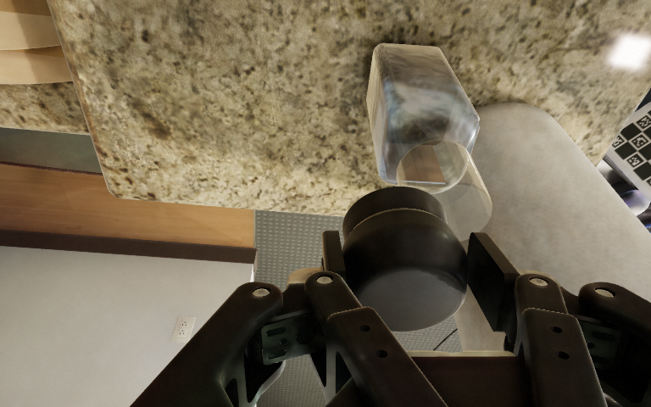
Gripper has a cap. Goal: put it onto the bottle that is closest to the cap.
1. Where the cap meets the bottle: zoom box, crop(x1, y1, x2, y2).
crop(190, 37, 560, 407)
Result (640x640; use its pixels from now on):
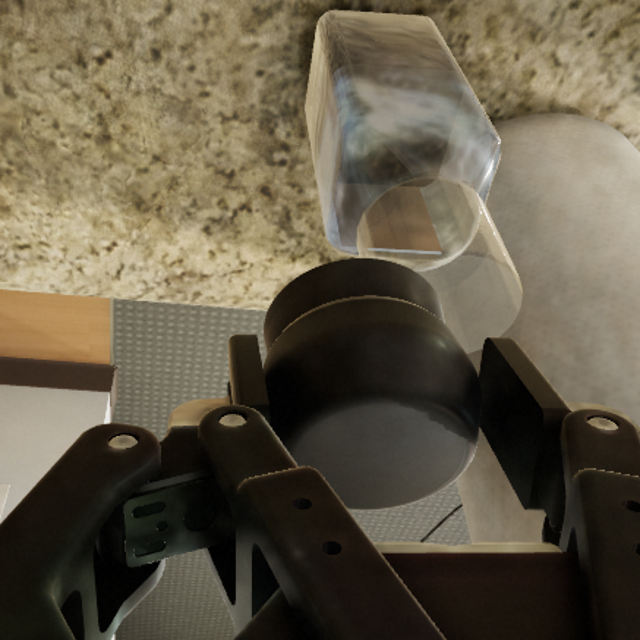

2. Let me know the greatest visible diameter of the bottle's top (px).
149 px

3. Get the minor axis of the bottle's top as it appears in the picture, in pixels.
100 px

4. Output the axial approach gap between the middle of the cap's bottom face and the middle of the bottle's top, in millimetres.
18.7 mm

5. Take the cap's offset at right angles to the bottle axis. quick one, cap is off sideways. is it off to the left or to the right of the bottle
to the left

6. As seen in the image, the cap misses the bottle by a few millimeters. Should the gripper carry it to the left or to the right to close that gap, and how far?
To the right, 26.8 mm

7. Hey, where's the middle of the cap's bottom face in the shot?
(352, 327)

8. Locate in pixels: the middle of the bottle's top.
(447, 311)

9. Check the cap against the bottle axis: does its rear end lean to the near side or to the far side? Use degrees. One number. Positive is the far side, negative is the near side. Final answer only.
-1

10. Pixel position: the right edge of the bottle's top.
(522, 293)

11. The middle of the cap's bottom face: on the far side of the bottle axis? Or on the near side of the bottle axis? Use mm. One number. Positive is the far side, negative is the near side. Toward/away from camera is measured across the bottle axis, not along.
-21.5

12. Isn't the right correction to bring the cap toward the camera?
No

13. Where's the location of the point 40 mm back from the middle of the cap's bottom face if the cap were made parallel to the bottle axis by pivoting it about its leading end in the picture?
(374, 453)

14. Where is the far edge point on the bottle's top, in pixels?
(457, 358)

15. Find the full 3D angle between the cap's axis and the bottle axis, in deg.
1°
